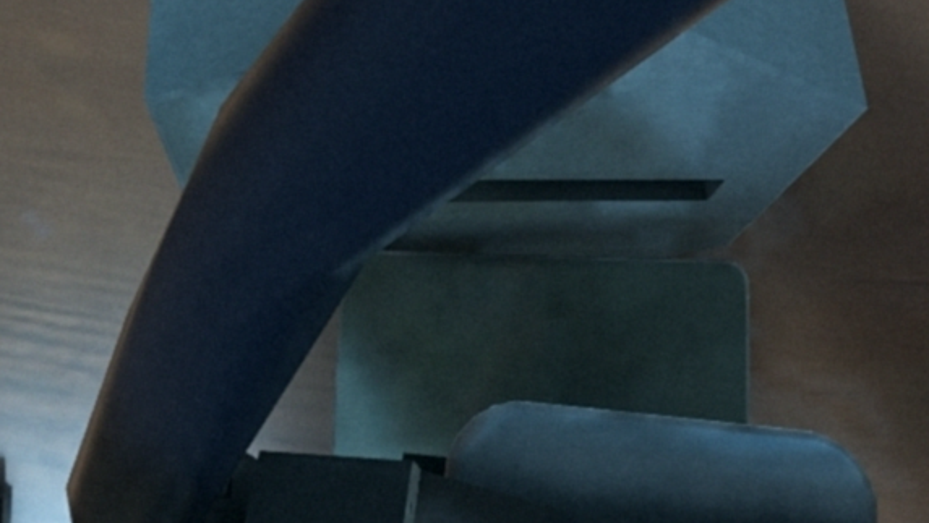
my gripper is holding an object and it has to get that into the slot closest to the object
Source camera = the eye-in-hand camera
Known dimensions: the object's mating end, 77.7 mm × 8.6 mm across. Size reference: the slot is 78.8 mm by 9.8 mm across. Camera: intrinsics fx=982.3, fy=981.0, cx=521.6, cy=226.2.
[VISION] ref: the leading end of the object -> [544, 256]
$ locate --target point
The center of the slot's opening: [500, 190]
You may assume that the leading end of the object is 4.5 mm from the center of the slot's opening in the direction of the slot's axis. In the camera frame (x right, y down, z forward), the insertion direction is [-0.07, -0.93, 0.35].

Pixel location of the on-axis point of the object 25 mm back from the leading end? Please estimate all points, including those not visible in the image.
[541, 386]

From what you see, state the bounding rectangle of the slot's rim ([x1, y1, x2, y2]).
[264, 179, 725, 202]

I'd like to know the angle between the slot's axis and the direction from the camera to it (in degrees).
67 degrees

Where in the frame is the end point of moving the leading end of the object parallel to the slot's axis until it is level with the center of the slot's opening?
[543, 235]

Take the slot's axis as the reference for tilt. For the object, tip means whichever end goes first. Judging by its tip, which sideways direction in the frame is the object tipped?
Right

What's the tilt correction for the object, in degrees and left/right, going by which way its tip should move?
6° left

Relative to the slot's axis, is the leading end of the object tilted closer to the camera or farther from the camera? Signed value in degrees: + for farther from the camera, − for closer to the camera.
-12

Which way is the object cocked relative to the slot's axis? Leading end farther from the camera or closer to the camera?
closer

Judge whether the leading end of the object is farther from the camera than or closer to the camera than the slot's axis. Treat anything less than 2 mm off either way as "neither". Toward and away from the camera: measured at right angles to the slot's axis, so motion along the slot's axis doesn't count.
farther

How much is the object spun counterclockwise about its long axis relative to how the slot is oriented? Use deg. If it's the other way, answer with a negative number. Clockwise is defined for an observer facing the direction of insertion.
10

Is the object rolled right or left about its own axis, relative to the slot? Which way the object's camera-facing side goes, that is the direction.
left
